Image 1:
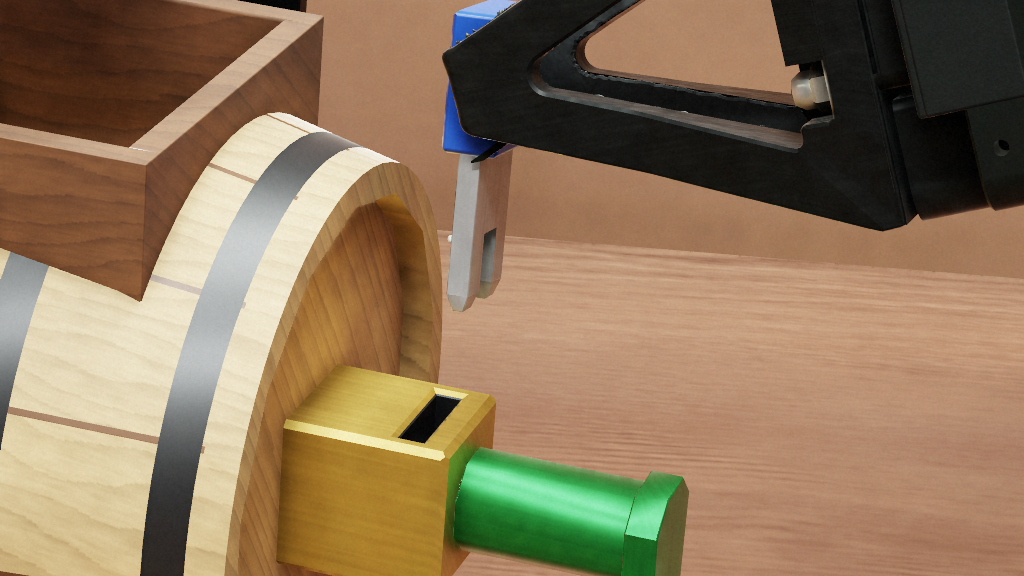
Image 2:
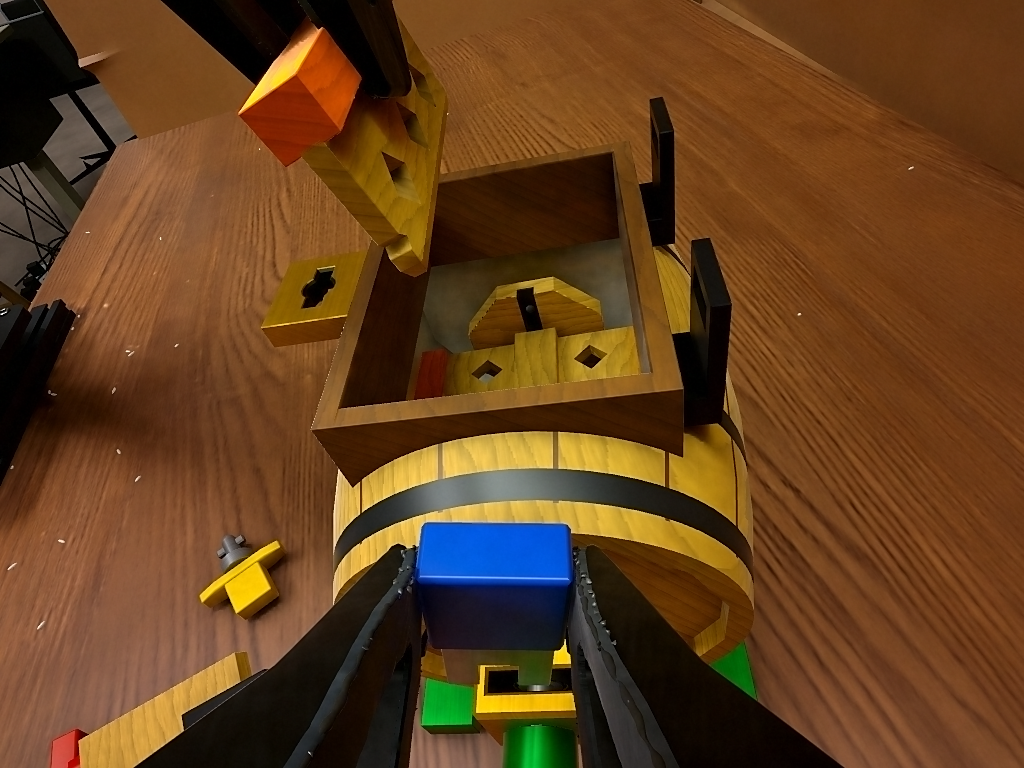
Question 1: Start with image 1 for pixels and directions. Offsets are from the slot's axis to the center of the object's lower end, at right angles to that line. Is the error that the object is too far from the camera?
No
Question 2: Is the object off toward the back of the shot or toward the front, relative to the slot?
Toward the front
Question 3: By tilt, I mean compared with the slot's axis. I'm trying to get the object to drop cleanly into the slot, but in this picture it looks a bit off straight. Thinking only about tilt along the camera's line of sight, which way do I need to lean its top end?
Toward the camera
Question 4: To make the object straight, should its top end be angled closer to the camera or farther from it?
It should be angled closer to the camera.
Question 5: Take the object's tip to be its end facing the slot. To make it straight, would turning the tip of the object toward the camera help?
No
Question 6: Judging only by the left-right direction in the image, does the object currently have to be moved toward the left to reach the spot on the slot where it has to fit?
Yes
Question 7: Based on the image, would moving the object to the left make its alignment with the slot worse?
No
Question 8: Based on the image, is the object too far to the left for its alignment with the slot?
No
